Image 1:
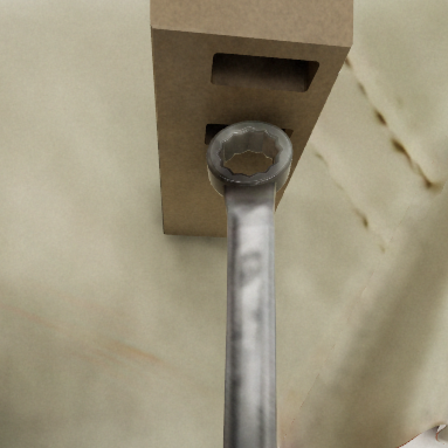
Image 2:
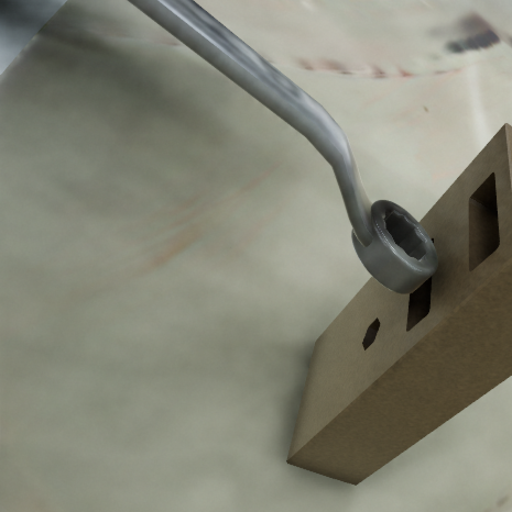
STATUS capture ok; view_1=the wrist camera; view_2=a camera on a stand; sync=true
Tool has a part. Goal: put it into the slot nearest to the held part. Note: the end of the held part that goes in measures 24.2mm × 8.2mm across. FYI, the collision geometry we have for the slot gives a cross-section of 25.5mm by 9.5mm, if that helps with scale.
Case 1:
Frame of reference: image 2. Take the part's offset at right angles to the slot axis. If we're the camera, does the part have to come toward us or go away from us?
away from us
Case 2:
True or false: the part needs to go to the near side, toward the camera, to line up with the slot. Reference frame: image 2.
False
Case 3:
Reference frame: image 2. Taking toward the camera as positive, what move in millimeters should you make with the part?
-2.3 mm
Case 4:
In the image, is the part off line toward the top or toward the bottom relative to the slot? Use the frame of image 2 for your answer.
Toward the top
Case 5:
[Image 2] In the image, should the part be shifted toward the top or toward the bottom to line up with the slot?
Toward the bottom
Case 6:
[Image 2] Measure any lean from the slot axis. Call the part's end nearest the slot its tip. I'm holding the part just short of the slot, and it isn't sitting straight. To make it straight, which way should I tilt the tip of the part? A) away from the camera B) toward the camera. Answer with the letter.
B
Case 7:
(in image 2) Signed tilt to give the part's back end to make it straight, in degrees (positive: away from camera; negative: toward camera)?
+4°
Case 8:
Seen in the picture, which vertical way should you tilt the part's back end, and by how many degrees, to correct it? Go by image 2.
Down, 7°
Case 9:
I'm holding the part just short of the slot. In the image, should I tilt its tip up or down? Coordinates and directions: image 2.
Up
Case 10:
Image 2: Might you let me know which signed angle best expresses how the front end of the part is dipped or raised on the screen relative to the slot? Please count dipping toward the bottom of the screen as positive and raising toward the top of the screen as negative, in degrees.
+7°
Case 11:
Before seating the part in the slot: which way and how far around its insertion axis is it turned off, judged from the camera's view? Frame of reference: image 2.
counterclockwise 11°
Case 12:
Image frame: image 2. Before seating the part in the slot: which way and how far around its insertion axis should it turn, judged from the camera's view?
clockwise 11°
